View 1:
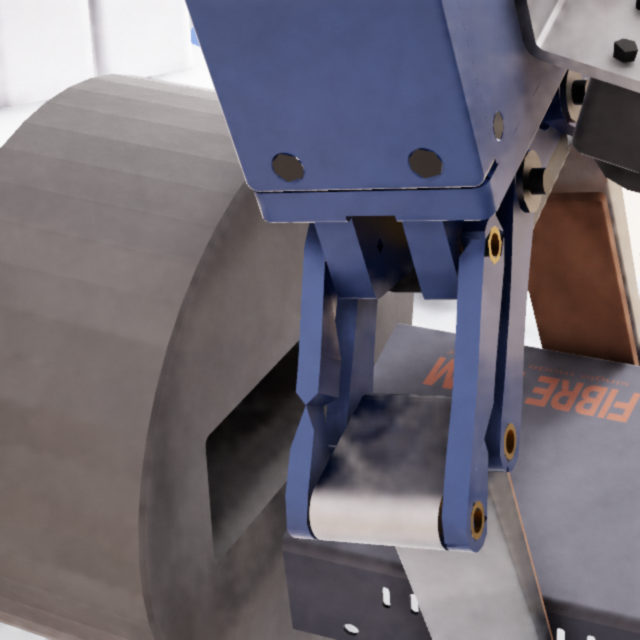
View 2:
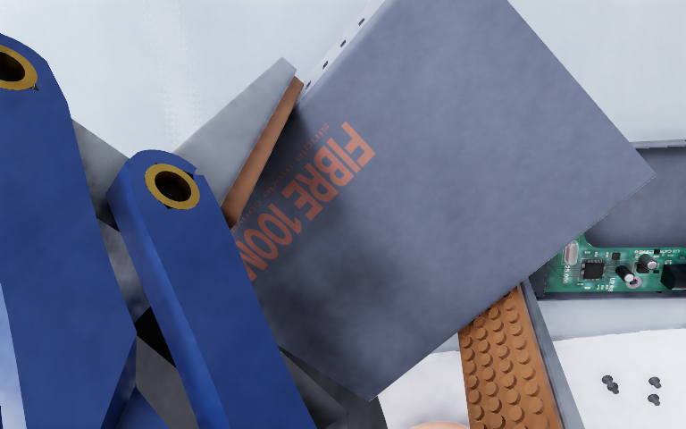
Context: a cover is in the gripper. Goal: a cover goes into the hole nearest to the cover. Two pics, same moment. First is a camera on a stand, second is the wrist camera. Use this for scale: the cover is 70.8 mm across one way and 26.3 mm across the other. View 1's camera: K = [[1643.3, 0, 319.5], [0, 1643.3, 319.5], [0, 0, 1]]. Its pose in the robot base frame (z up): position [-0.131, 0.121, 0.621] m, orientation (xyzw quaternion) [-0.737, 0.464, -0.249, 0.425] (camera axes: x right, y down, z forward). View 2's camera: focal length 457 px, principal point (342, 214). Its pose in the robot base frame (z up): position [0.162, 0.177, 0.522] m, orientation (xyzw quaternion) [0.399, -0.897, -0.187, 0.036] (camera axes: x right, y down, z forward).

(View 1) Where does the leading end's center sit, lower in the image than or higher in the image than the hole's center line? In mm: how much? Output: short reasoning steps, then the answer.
Leading end at (348, 467), hole at (298, 405)
Gap along the axis ≈ 9.9 mm
Pushed straight in, it lands at (307, 456)
Its miss has a component of 46.7 px toward the bottom of the picture
Scale that way ≈ 4.66 px/mm
Offset = 46.7 / 4.66 = 10.0 mm
Final answer: lower, 10.0 mm
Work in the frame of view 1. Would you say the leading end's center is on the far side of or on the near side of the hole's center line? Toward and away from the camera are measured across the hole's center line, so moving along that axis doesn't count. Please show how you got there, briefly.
View 1: leading end at (348, 467), hole at (298, 405)
View 2: leading end at (279, 311), hole at (250, 371)
Let g be the gap along the axis, d the offset away from view 1's camera, and s the offset downward in view 1
s ≈ 10.0 mm
In view 1 it looks 13.7 mm out along the axis: 0.92 g + 0.4 d - 0.01 s = 13.7
In view 2 it looks -8.7 mm across the axis (down is positive): -0.96 d + 0.28 s = -8.7
Solving: g = 9.8 mm, d = 12.0 mm
Final answer: far side
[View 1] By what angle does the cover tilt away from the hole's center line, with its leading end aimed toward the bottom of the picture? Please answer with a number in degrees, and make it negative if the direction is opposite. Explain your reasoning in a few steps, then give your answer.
Leading end at (348, 467)
50 mm back along its center line: (575, 515)
If it were straight, that would be at (569, 527)
The difference has a component of 13.1 px toward the top of the picture
At about 4.9 px/mm, that's 13.1 / 4.9 = 2.7 mm
Its rear end leans asin(2.7 / 50) = 3° that way, so its leading end points toward the bottom of the picture
Final answer: 3
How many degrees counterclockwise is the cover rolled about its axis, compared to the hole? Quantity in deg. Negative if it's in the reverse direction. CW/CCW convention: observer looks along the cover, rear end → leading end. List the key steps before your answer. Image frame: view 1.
Across its leading end, its midline runs from (287, 585) to (401, 364)
Matched to the hole, that would run from (285, 566) to (401, 382)
So it's rolled about 8° counterclockwise
Final answer: 8
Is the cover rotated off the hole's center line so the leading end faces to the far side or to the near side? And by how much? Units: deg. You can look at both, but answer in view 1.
near side, 4°
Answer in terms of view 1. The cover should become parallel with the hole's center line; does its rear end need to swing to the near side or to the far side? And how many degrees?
near side, 4°
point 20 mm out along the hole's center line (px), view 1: (384, 427)
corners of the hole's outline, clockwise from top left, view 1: (372, 262), (374, 377), (214, 566), (204, 439)
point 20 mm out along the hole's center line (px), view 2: (302, 331)
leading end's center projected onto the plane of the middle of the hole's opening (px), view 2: (256, 329)
